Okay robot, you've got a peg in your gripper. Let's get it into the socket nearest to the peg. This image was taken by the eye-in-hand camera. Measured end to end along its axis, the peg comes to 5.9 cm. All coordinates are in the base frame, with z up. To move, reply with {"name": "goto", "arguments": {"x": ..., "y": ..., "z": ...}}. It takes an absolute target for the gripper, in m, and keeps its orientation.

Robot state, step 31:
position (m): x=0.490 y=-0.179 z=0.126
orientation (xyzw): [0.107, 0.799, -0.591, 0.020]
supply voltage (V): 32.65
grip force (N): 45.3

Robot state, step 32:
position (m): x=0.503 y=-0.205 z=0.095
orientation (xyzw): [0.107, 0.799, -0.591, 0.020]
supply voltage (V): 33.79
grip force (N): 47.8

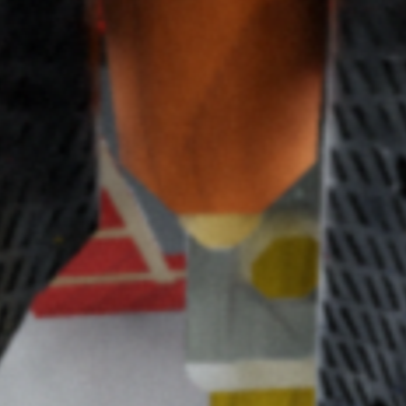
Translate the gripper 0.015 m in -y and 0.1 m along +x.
{"name": "goto", "arguments": {"x": 0.603, "y": -0.220, "z": 0.095}}
